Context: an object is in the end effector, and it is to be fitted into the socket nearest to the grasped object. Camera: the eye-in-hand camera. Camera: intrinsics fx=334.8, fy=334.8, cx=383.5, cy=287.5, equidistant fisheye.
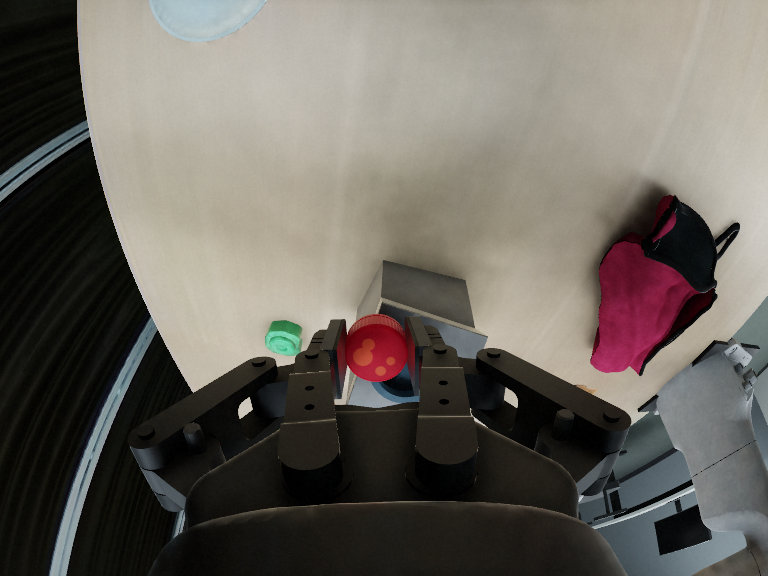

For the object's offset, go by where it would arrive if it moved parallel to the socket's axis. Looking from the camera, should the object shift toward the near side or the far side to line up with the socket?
Far side
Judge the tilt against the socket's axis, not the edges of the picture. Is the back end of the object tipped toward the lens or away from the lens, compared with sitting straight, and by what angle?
Away from the lens, 9°
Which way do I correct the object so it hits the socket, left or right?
right
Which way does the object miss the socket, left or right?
left
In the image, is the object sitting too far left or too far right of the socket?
Left
